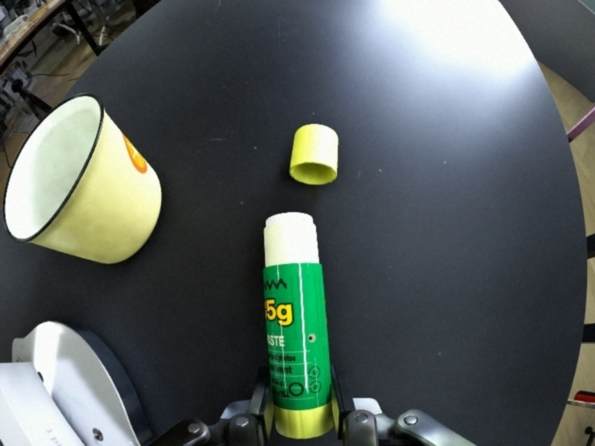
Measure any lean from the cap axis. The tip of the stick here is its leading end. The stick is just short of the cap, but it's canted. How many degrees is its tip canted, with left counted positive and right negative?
+10°

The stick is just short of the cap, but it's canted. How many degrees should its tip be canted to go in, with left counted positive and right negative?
-10°

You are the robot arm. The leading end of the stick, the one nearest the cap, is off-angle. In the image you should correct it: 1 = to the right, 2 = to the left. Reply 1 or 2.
1

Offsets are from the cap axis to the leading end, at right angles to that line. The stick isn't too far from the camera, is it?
No, it isn't.

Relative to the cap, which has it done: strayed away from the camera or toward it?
toward

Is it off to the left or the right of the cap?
left

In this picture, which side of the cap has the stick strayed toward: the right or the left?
It has strayed toward the left.

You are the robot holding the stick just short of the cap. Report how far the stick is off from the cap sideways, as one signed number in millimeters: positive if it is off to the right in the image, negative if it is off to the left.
-10.7 mm
